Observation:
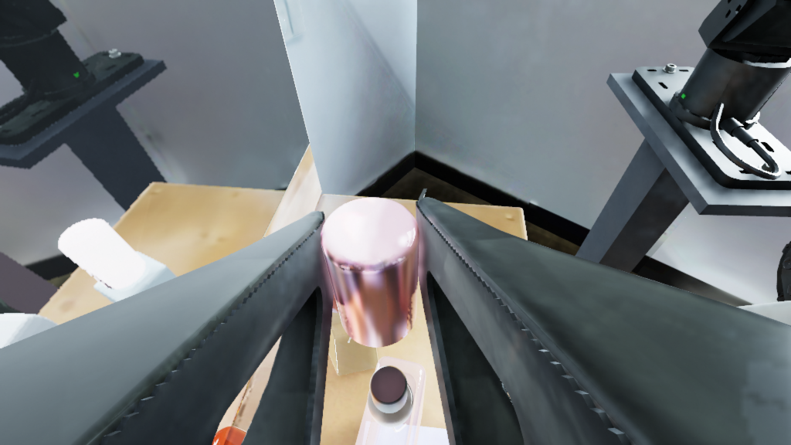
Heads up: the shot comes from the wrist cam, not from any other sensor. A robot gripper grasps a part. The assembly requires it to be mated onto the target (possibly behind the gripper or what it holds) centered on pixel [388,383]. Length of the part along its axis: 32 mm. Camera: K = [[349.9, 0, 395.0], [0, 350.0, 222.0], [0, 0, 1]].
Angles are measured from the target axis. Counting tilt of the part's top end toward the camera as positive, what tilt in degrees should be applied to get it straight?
3°
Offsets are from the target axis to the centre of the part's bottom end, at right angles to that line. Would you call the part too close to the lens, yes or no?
No
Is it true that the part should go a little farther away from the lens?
No
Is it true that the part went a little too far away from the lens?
Yes
